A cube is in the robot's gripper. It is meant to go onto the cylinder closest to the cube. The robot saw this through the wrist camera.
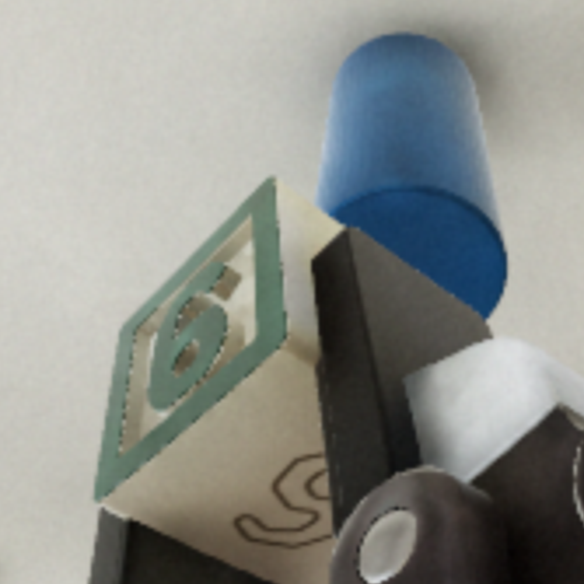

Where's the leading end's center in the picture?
(286, 317)

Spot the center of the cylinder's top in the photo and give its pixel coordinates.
(405, 277)

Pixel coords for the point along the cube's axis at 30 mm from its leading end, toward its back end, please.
(304, 496)

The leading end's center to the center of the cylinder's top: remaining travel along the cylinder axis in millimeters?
14.7 mm

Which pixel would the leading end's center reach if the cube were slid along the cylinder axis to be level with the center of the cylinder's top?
(297, 252)

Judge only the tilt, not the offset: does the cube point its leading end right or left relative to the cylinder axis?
Left

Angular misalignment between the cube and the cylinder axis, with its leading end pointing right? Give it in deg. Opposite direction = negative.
-8.9

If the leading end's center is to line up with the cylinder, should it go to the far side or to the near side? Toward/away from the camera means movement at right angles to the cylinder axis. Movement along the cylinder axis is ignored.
Far side

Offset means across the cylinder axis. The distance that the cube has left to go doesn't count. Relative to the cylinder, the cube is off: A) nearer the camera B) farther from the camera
A
